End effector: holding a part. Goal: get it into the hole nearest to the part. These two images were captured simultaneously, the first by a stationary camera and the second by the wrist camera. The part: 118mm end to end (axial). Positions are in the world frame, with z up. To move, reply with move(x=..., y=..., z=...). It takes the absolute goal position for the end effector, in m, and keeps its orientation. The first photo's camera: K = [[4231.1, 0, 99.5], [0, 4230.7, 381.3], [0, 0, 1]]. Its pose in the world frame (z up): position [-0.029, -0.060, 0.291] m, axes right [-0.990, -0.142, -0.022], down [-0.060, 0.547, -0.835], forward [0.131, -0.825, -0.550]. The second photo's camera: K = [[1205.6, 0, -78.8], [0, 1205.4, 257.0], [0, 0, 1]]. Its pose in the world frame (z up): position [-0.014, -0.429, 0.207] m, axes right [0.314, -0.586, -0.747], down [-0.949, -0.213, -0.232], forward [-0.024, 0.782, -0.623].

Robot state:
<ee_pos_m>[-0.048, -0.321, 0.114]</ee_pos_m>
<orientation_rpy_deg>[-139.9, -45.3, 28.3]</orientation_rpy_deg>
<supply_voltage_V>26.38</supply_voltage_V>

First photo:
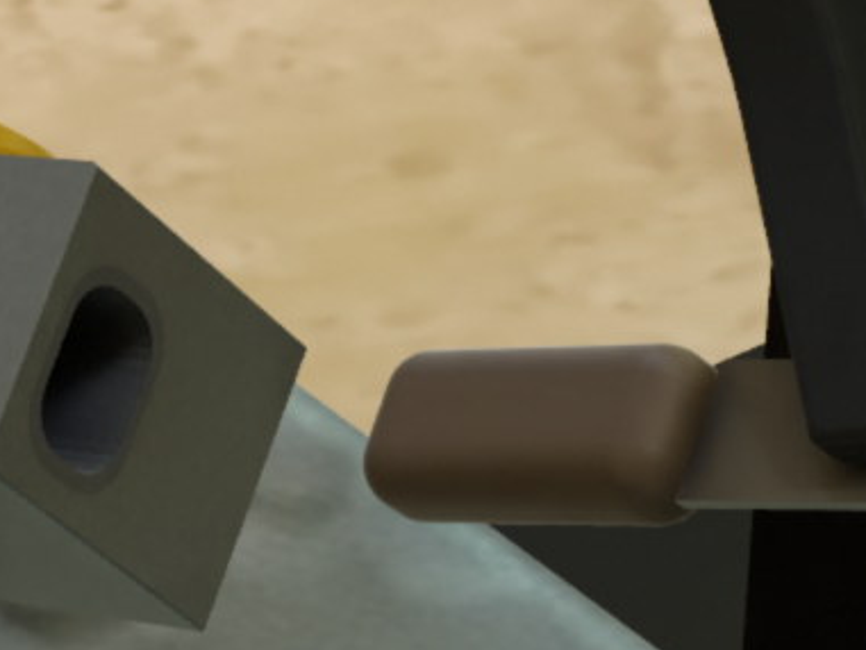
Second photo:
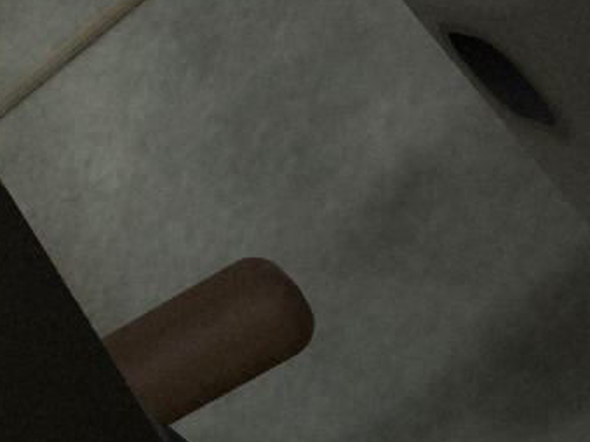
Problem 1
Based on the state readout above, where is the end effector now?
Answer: [-0.048, -0.321, 0.114]
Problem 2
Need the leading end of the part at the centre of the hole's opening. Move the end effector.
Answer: move(x=-0.021, y=-0.333, z=0.110)
